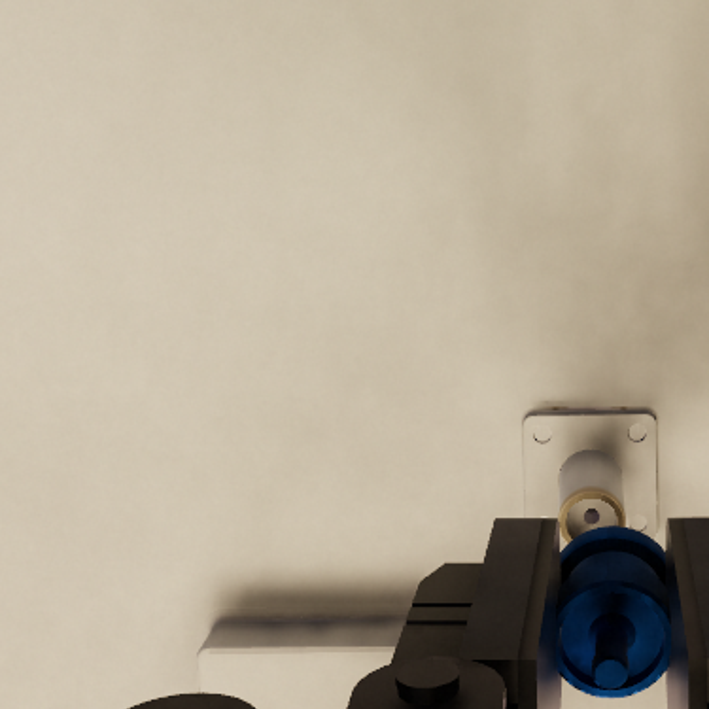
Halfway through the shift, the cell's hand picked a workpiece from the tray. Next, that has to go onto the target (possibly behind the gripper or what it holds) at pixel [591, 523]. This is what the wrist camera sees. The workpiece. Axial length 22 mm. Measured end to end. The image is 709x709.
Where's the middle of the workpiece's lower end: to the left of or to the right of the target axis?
Right
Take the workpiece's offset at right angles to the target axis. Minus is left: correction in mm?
-3 mm
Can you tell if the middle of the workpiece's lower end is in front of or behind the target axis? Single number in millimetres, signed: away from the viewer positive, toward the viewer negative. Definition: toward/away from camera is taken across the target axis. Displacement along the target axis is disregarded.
3
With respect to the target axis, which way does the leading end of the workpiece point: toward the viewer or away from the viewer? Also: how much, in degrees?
Toward, 1 degree
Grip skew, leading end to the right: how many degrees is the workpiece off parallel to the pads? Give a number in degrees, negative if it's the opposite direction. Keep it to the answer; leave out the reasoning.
1
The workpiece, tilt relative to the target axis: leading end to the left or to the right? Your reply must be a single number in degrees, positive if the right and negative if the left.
1
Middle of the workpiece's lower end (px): (614, 580)
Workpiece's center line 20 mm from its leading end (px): (612, 664)
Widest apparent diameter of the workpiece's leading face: 124 px
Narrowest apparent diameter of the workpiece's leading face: 111 px
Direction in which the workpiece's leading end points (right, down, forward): [0.00, -0.28, 0.96]
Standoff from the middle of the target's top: 10 mm
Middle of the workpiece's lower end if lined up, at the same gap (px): (590, 553)
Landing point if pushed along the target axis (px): (613, 548)
